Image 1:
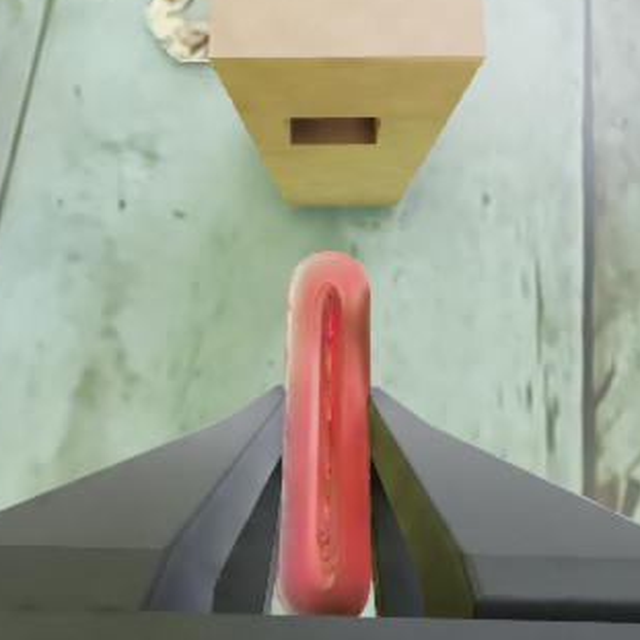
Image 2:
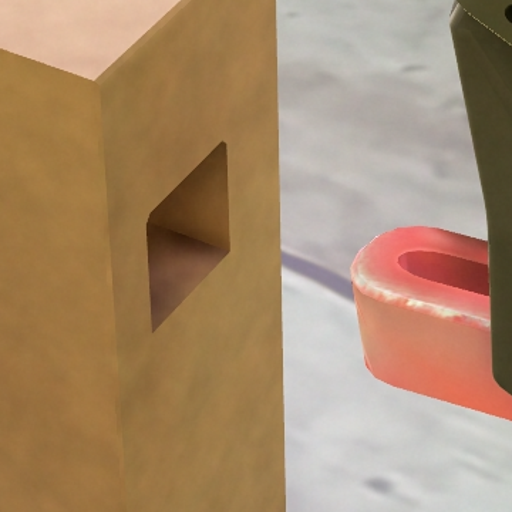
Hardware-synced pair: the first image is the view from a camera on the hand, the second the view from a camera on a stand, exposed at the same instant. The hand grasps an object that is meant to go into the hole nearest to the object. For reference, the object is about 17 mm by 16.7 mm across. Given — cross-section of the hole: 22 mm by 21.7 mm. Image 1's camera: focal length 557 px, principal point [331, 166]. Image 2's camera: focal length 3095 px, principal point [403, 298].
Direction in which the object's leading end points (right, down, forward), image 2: [-0.86, -0.24, 0.45]
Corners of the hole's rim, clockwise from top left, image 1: [282, 117], [382, 117], [375, 144], [290, 145]
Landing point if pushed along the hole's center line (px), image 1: [331, 130]
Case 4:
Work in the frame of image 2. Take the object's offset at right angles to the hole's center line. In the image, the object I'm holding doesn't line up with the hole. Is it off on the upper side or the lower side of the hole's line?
upper
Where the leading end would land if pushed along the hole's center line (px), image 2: [188, 226]
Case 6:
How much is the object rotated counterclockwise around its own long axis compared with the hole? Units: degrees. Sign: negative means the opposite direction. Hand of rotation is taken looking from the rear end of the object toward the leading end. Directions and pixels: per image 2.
3
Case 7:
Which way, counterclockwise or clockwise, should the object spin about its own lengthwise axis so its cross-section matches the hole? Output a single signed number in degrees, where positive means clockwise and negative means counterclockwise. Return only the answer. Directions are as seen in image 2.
3
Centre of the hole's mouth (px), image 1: [332, 132]
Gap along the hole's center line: 30 mm
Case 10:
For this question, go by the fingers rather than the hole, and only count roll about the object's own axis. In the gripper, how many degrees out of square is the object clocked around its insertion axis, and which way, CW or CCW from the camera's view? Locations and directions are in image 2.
4° CCW
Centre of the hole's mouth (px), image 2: [189, 235]
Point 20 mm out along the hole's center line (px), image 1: [332, 215]
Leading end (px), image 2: [365, 291]
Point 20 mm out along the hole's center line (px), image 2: [307, 277]
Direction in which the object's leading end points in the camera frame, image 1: [0.02, -0.94, 0.35]
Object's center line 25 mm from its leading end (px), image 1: [329, 377]
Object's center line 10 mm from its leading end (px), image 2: [426, 308]
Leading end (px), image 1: [331, 257]
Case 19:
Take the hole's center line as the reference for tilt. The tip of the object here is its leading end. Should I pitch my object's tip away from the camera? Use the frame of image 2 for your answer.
No.
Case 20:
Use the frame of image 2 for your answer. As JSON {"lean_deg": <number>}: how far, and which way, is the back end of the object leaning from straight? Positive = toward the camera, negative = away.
{"lean_deg": 5}
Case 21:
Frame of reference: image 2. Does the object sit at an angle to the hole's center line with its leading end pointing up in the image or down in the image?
Down
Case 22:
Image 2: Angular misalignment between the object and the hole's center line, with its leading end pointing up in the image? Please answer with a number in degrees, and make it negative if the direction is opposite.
-4
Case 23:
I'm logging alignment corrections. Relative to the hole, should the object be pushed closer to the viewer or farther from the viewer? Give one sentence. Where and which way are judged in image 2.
It should be pushed farther from the viewer.
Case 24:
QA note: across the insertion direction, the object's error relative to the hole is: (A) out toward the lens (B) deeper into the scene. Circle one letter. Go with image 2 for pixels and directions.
A
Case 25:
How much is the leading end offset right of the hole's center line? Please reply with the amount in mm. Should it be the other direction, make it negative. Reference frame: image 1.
0
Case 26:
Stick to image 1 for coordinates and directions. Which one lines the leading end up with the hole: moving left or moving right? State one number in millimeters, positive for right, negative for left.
0
